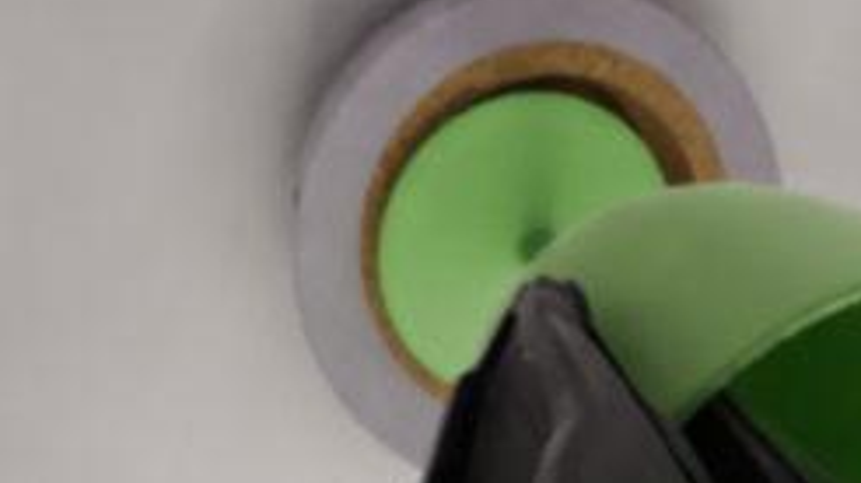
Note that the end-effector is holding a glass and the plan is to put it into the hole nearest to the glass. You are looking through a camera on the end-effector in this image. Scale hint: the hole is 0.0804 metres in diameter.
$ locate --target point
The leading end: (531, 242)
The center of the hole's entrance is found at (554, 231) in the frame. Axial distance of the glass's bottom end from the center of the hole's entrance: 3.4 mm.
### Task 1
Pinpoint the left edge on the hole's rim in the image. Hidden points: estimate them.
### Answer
(396, 243)

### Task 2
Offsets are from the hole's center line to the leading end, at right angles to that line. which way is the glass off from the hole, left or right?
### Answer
left

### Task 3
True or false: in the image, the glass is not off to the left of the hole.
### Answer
False

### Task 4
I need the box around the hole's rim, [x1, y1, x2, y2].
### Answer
[396, 75, 700, 391]

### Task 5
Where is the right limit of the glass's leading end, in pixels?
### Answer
(671, 231)

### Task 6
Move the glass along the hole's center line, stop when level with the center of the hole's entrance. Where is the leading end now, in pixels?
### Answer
(528, 239)

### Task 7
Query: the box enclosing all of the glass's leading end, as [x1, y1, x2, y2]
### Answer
[377, 91, 671, 396]

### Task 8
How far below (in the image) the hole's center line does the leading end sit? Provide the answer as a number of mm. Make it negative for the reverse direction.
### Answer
1

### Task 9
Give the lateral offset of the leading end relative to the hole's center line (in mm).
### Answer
7 mm
